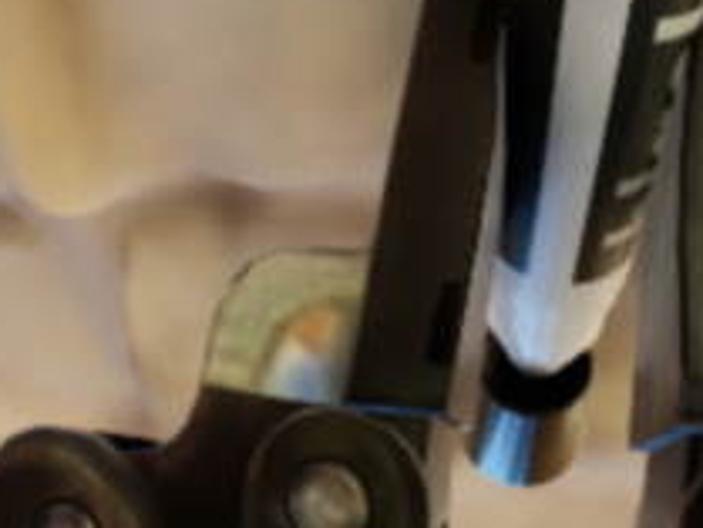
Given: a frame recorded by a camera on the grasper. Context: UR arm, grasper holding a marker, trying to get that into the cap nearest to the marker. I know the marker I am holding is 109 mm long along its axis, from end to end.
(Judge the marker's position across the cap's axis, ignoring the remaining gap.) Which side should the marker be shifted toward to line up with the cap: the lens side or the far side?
the lens side

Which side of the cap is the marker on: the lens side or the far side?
the far side
